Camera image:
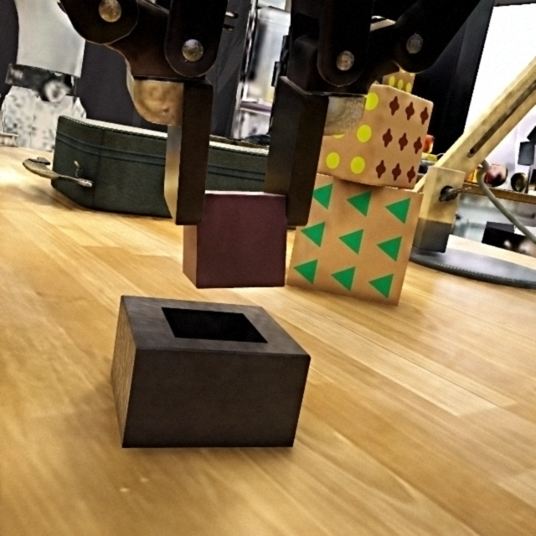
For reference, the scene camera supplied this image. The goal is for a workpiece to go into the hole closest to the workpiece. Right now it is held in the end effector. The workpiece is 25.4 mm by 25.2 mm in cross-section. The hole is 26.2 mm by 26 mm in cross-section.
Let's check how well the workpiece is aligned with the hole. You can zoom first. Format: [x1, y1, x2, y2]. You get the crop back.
[100, 140, 340, 380]
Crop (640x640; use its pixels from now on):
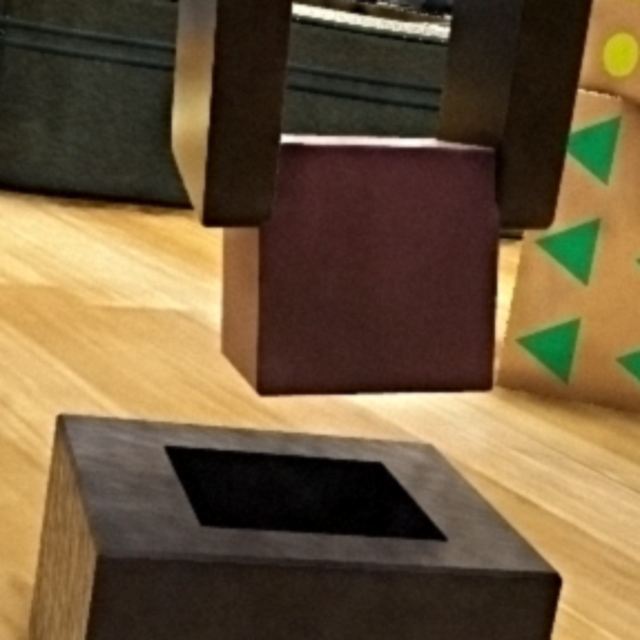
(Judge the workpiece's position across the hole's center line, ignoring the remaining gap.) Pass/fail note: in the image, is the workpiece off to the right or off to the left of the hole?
Off to the right
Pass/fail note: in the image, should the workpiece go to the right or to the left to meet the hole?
To the left
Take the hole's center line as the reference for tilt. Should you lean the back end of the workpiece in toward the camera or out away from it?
toward
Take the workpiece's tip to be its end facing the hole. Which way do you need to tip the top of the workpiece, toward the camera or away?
toward
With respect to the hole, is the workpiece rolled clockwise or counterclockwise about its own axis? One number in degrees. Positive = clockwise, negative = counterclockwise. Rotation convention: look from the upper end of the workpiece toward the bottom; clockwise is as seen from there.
2.2
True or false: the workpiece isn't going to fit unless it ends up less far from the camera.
True
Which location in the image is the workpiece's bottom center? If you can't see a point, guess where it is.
(350,372)
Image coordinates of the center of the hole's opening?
(300,491)
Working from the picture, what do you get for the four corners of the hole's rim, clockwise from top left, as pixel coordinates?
(162,445), (381,462), (449,541), (201,526)
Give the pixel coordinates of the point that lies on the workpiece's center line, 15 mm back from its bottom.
(354,238)
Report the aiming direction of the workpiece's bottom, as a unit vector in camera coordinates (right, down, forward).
[-0.04, 0.99, 0.16]
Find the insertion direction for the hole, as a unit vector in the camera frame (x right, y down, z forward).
[-0.18, 0.96, 0.20]
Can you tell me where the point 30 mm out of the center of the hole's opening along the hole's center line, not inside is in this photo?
(345,221)
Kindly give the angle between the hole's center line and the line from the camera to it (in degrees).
72.2
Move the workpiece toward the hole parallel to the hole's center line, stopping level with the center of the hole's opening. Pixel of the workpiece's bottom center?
(332,478)
